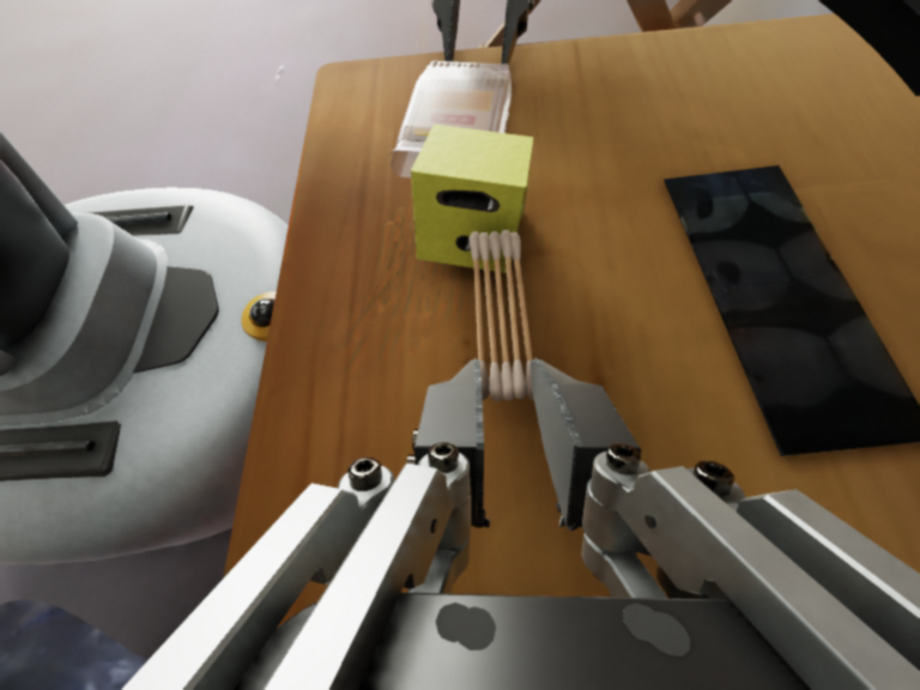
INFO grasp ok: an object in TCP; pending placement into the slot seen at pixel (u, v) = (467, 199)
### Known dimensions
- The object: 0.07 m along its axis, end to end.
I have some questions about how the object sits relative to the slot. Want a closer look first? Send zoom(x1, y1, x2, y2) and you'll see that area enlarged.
zoom(370, 150, 690, 470)
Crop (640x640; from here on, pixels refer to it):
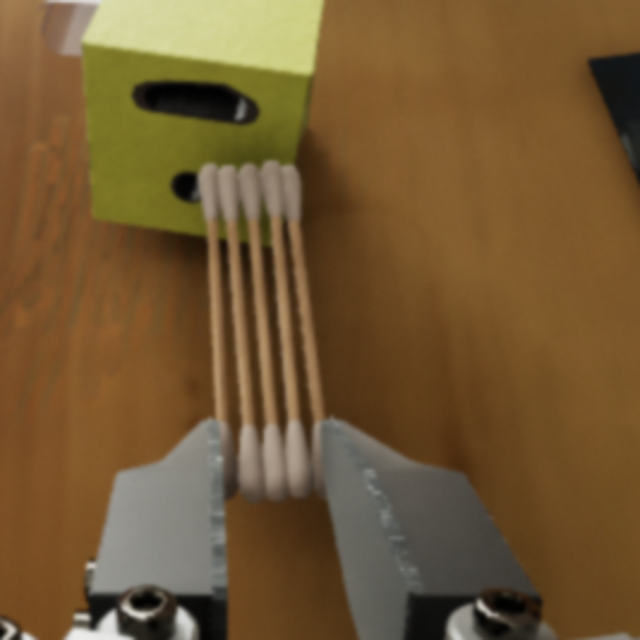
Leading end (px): (247, 163)
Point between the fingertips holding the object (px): (266, 433)
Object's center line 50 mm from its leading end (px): (267, 392)
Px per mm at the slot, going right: 5.0
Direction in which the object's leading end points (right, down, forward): [-0.03, -0.92, 0.39]
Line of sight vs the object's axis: 50.9 degrees
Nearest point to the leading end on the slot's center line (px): (189, 118)
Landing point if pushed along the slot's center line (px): (252, 143)
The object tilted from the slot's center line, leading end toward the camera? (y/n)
Yes
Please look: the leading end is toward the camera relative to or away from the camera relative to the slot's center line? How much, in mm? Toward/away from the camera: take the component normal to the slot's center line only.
Away, 6.6 mm
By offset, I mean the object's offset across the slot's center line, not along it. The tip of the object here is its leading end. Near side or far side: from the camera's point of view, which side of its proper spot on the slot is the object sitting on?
Far side
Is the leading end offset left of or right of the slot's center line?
Right
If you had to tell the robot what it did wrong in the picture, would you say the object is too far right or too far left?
I'd say it's too far right.
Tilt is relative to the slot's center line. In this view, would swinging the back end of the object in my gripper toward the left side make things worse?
No
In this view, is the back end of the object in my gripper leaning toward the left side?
No
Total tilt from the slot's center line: 18.5 degrees
